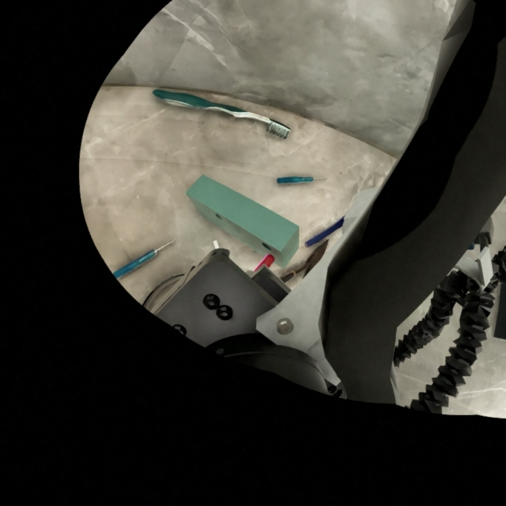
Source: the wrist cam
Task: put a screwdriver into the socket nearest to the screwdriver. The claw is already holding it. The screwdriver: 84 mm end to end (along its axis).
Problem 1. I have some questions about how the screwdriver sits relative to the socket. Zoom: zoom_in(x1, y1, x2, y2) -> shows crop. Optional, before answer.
zoom_in(220, 210, 320, 310)
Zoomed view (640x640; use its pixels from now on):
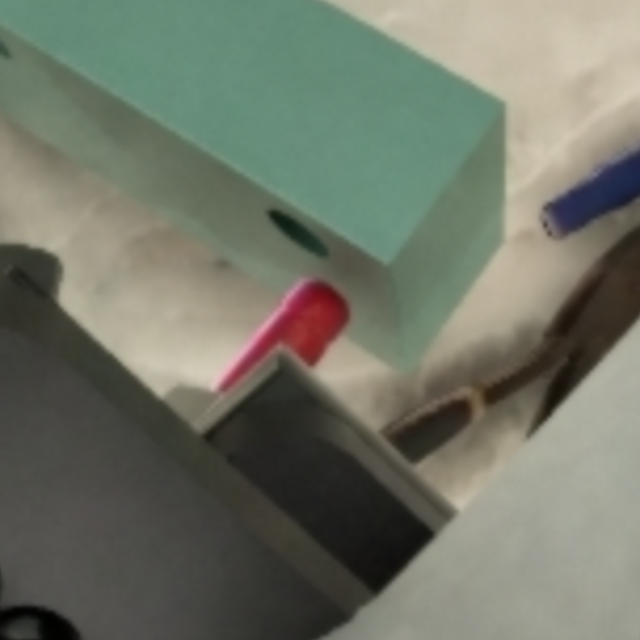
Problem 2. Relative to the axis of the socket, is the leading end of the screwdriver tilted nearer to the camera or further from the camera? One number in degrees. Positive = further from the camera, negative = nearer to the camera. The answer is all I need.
-4
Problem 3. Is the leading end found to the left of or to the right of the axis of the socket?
right
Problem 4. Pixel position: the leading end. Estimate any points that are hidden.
[335, 289]
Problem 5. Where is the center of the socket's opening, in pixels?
[298, 233]
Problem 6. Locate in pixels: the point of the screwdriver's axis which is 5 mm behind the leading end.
[310, 319]
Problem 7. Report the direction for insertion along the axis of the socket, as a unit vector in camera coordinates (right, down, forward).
[0.60, -0.78, 0.19]
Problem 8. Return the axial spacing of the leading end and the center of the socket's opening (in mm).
2
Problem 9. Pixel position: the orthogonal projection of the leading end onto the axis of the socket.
[287, 248]
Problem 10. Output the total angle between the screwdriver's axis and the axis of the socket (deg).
5
